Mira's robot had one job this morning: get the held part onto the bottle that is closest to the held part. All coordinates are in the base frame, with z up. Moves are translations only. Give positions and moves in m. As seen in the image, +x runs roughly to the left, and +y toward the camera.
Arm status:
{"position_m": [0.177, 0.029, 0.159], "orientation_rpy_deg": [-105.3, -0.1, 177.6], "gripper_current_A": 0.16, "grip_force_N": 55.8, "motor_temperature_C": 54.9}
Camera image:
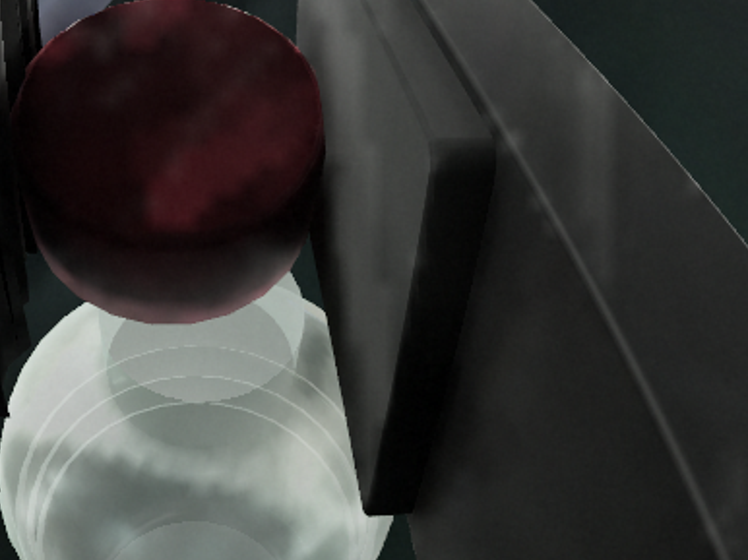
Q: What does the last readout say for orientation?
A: [-105.3, -0.1, 177.6]
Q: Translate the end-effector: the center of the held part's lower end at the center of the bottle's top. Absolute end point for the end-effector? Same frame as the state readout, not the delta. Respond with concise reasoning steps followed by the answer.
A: Now at [0.177, 0.029, 0.159]
Move by [-0.003, 0.000, -0.018]
x: 0.177 - 0.003 = 0.174
y: 0.029 + 0.000 = 0.029
z: 0.159 - 0.018 = 0.141
Answer: [0.174, 0.029, 0.141]
